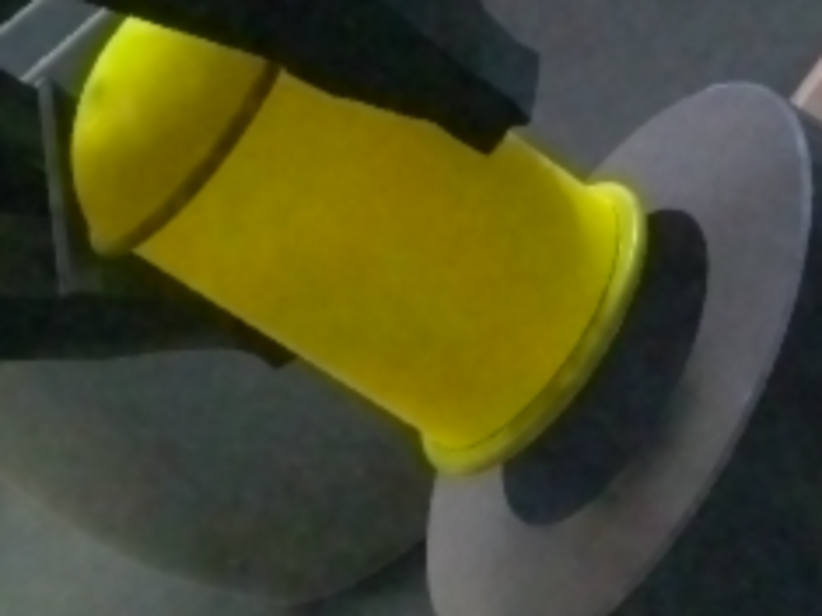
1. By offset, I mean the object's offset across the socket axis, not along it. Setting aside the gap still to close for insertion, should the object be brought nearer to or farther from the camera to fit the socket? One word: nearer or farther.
farther

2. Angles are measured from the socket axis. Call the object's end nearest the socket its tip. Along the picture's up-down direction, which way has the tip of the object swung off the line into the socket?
Downward
